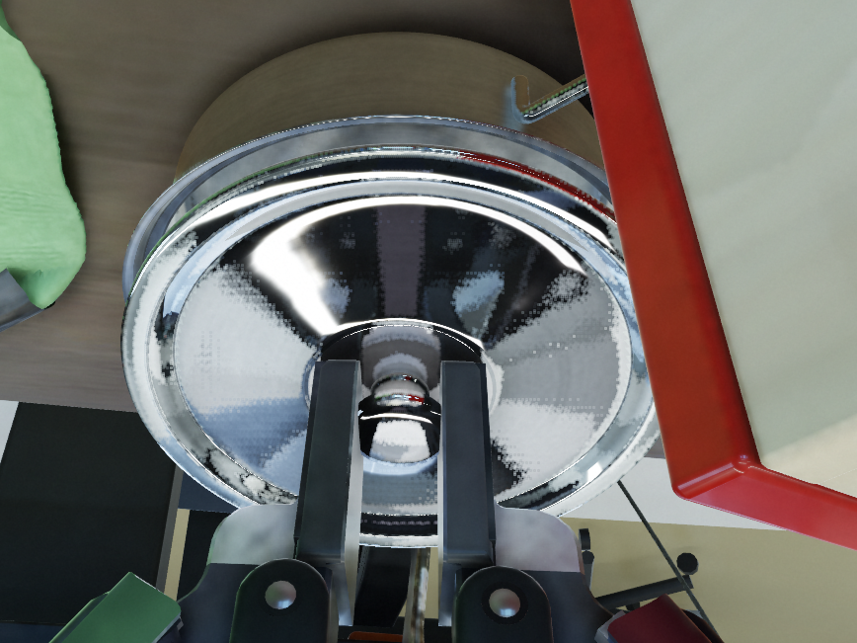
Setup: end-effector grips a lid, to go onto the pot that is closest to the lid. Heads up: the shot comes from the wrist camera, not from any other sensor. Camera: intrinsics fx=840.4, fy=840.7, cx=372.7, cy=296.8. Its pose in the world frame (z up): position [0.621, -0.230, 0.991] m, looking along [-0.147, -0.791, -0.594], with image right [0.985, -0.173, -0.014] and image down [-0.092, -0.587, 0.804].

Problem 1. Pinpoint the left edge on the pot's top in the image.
[129, 321]

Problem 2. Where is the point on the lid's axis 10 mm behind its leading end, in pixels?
[399, 423]

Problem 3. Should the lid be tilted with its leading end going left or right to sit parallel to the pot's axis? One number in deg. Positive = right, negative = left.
-1

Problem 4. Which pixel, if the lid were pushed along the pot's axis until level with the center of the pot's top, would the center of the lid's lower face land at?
[399, 325]

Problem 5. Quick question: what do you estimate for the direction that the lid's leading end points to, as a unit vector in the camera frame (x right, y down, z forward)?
[0.04, -0.65, 0.76]

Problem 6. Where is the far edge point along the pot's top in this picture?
[395, 442]

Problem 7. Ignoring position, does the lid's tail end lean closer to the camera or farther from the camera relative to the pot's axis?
Closer

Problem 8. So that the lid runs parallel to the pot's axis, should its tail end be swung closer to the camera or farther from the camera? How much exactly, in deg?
Farther, 13 degrees

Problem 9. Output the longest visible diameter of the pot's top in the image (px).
545 px

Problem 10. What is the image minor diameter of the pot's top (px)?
324 px

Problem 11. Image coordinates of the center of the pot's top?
[394, 320]

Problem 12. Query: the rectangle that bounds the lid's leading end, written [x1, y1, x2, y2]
[124, 139, 685, 537]

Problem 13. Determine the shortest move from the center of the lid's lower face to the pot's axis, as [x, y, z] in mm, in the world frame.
[-0.7, 1.9, 0.0]

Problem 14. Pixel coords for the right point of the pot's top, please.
[664, 319]

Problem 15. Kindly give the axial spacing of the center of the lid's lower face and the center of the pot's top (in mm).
12.0 mm

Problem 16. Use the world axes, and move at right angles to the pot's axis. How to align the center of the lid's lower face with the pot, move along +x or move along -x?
-x

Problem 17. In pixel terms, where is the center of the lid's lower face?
[400, 380]

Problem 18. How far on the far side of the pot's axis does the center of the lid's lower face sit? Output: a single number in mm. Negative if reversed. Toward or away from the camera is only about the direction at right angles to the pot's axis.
1.8

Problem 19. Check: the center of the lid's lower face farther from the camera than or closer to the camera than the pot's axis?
Farther

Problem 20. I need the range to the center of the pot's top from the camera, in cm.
15.7 cm

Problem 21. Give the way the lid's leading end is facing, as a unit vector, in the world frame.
[-0.01, -0.22, -0.97]
